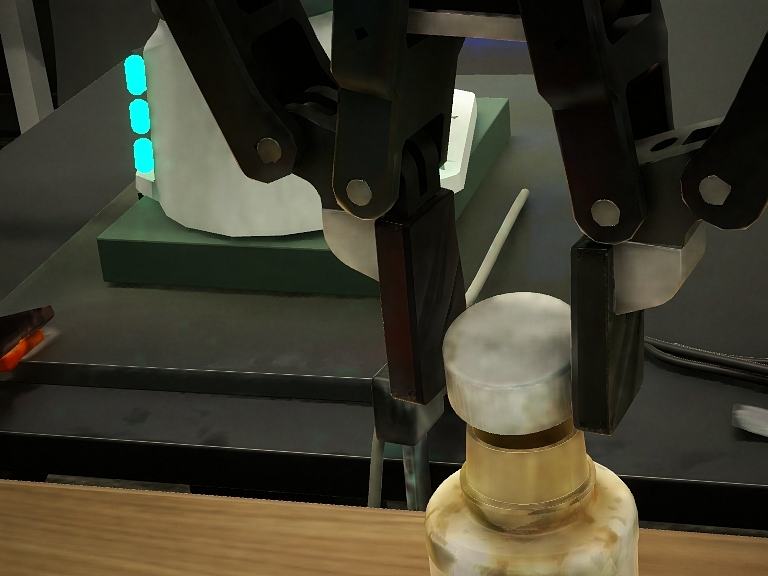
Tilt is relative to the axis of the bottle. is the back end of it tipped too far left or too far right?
left

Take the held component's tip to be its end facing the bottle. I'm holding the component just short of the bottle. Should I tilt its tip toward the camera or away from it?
Toward the camera.

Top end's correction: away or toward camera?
away

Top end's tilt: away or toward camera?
toward

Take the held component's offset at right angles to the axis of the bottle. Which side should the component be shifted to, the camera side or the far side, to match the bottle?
The far side, 1.8 mm.
